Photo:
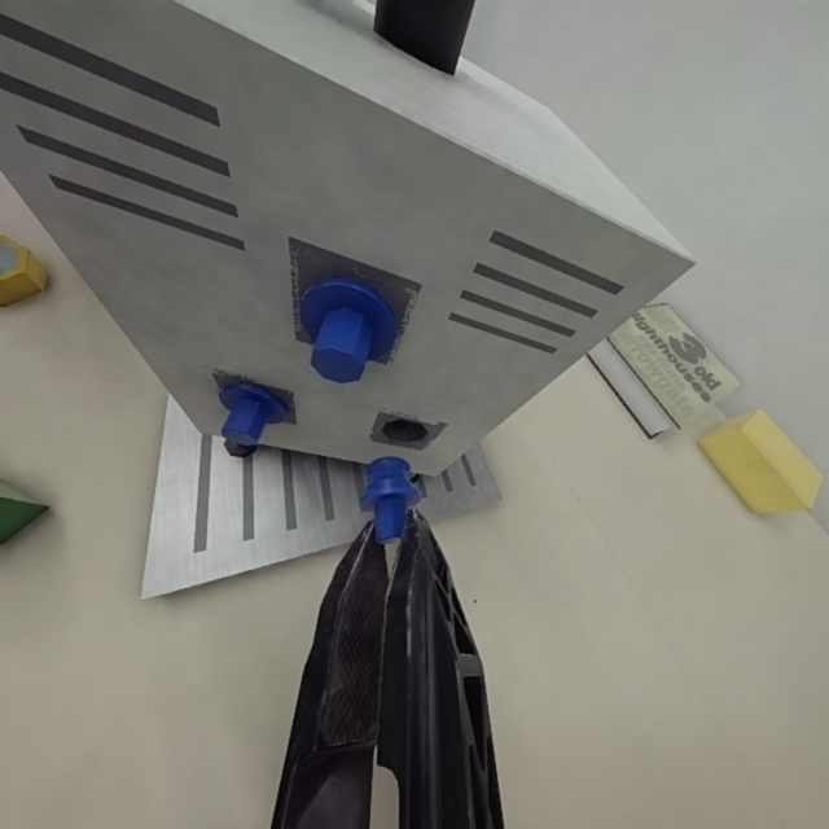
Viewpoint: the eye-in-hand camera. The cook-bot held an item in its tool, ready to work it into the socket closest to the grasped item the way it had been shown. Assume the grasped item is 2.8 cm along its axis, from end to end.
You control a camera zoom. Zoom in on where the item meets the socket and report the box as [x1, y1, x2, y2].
[290, 390, 500, 600]
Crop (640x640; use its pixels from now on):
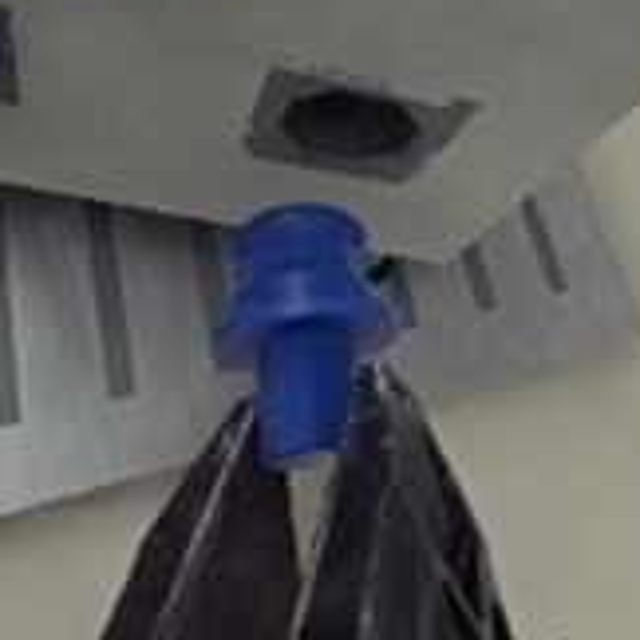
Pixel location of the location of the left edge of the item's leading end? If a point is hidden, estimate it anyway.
[230, 232]
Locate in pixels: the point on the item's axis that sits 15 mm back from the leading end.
[305, 342]
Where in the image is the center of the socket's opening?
[348, 131]
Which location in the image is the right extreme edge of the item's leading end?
[361, 222]
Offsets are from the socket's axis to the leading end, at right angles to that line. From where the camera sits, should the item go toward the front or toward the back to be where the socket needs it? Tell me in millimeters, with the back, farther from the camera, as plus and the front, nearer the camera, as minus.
-2 mm
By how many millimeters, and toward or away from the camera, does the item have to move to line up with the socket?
2 mm toward the camera.
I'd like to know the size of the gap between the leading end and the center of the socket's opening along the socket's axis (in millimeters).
14
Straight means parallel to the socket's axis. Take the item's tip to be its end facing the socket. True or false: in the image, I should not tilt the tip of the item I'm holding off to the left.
True
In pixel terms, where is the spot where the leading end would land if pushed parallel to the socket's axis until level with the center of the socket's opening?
[309, 134]
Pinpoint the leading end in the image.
[296, 227]
